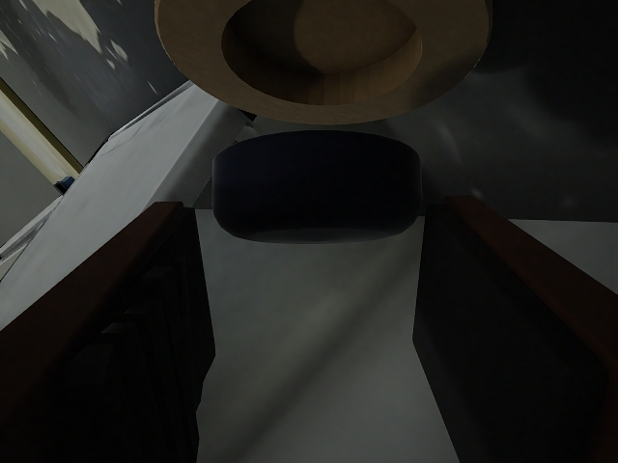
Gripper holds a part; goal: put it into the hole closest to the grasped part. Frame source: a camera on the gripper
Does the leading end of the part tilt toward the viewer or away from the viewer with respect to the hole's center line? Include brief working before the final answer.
Leading end at (315, 164)
10 mm back along its center line: (316, 223)
If it were straight, that would be at (313, 223)
The difference has a component of 0.6 px away from the viewer
At about 1.16 px/mm, that's 0.6 / 1.16 = 0.5 mm
Its tail end leans asin(0.5 / 10) = 3° that way, so its leading end points toward the viewer
Answer: Toward
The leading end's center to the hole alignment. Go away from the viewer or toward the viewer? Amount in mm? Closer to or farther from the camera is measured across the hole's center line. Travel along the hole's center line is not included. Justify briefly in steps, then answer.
Leading end at (315, 164), hole at (320, 59)
Gap along the axis ≈ 20.6 mm
Pushed straight in, it lands at (320, 53)
Its miss has a component of 6.1 px toward the viewer
Scale that way ≈ 3.3 px/mm
Offset = 6.1 / 3.3 = 1.8 mm
Answer: Away, 1.8 mm
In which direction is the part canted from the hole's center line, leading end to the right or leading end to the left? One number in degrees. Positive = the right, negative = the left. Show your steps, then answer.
Leading end at (315, 164)
10 mm back along its center line: (316, 223)
If it were straight, that would be at (313, 223)
The difference has a component of 3.5 px to the right
At about 6.08 px/mm, that's 3.5 / 6.08 = 0.6 mm
Its tail end leans asin(0.6 / 10) = 3° that way, so its leading end points to the left
Answer: -3
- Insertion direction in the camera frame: [0.04, -0.98, 0.17]
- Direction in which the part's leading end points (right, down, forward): [-0.02, -0.99, 0.12]
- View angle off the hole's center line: 57 degrees
